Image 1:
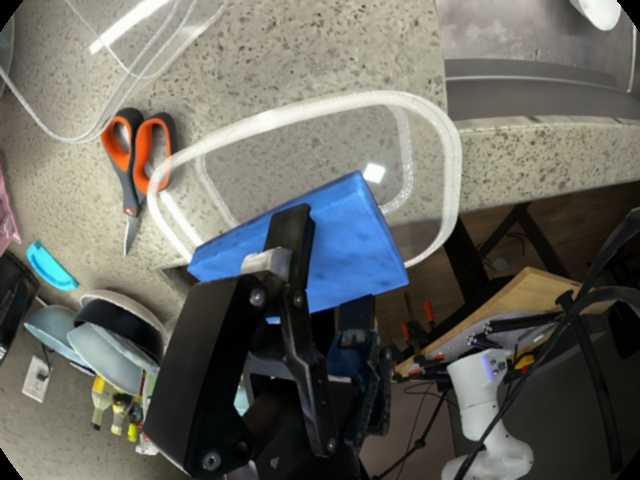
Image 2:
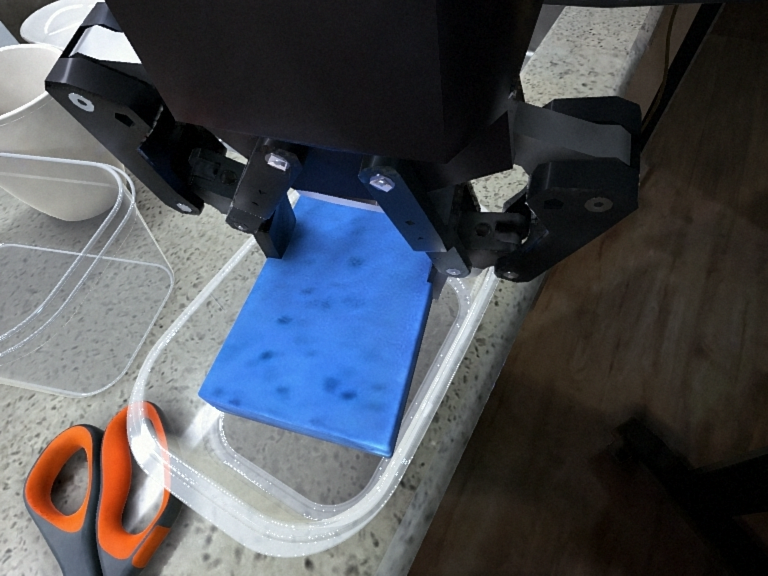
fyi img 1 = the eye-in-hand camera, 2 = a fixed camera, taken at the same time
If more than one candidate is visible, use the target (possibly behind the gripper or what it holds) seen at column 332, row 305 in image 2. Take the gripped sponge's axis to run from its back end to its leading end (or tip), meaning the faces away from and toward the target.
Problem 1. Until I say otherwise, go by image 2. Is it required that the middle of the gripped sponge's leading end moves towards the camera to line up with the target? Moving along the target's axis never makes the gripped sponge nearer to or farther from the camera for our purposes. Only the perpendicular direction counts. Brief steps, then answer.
Image 2: leading end at (345,311), target at (332,305)
Image 1: leading end at (298,253), target at (300,223)
Let g be the gap along the axis, d the offset away from image 2's camera, and s the offset to the right in image 2
s ≈ 5.3 mm
In image 2 it looks -4.4 mm out along the axis: 0.54 g + 0.84 d - 0.02 s = -4.4
In image 1 it looks 18.0 mm out along the axis: 0.66 g - 0.7 d + 0.28 s = 18.0
Solving: g = 11.7 mm, d = -12.6 mm
Final answer: no
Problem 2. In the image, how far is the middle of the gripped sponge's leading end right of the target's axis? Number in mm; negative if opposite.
+5.3
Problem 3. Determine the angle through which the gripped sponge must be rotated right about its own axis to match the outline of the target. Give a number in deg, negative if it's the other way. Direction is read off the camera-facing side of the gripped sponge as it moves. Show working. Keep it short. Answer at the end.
Across its leading end, its midline runs from (271,295) to (425,328)
Matched to the target, that would run from (281,281) to (418,346)
So it's rolled about 14° right
Final answer: -14
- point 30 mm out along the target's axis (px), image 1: (297,261)
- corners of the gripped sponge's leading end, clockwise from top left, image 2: (313,208), (450,231), (392,461), (216,411)
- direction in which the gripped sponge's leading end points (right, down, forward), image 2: [0.06, 0.54, 0.84]
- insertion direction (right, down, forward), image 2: [0.06, 0.55, 0.83]
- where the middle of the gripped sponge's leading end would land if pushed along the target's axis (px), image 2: (349,324)
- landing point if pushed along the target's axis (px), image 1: (299,239)
